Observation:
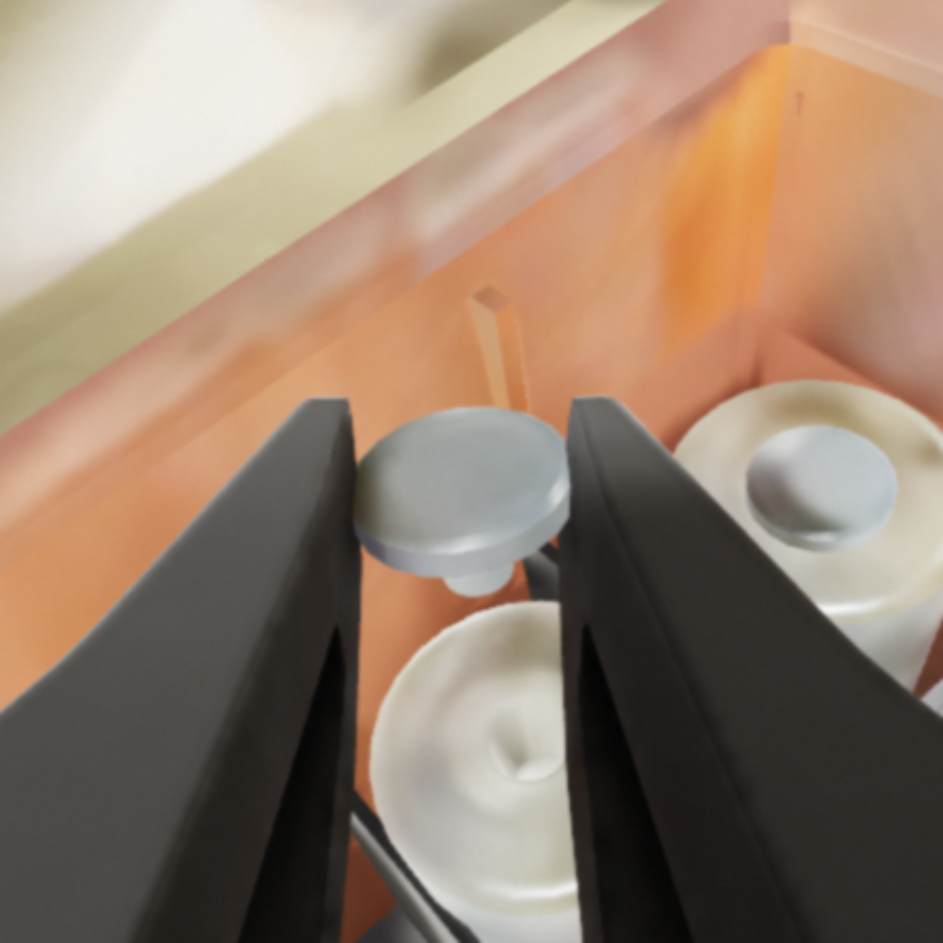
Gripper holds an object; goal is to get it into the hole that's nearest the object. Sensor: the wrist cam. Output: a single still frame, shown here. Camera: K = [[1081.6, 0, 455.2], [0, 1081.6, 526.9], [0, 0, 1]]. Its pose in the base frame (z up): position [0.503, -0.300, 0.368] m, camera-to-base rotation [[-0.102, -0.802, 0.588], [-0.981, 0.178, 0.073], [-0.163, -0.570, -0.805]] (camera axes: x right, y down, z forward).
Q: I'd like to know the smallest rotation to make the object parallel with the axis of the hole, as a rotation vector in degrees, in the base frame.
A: [-1, -14, 0]
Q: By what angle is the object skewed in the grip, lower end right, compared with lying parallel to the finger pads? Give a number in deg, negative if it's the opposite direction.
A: 9
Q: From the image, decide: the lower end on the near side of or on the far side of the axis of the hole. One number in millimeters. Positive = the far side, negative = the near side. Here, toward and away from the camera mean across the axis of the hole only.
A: -1.7
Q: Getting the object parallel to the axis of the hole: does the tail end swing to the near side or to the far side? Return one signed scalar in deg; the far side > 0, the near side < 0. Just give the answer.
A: -13
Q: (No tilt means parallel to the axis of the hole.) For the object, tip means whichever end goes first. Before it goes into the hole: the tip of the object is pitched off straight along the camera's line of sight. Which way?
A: Toward the lens
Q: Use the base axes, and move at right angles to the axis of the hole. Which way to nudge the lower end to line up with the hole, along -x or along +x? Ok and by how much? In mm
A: +x, 1.8 mm
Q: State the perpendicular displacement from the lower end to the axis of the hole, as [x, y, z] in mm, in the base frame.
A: [1.8, -0.2, 0.0]
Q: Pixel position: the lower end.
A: (478, 571)
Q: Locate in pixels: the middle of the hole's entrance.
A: (527, 739)
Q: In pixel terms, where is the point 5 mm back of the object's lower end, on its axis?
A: (468, 520)
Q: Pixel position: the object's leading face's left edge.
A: (443, 579)
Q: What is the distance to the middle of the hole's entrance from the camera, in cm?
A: 11.0 cm
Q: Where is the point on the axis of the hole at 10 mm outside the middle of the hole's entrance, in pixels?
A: (516, 694)
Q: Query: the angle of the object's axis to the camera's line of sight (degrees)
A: 47°
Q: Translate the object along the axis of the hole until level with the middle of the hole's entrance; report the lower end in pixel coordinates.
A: (528, 755)
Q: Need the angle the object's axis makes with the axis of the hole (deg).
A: 14°
